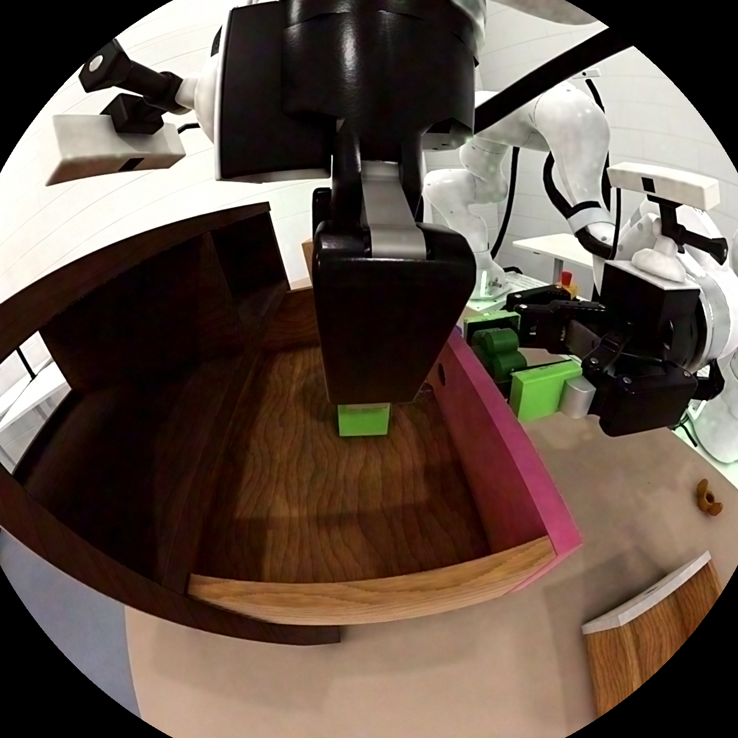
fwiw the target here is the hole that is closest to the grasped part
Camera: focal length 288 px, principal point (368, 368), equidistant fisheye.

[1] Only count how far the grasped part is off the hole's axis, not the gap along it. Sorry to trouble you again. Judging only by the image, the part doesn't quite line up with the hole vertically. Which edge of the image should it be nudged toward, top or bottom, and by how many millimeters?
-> Top, 7.0 mm
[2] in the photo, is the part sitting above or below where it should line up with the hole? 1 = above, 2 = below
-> 2
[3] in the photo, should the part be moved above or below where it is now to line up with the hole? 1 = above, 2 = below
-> 1
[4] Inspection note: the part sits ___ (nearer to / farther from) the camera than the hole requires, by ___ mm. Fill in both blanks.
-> Farther from, 7.0 mm
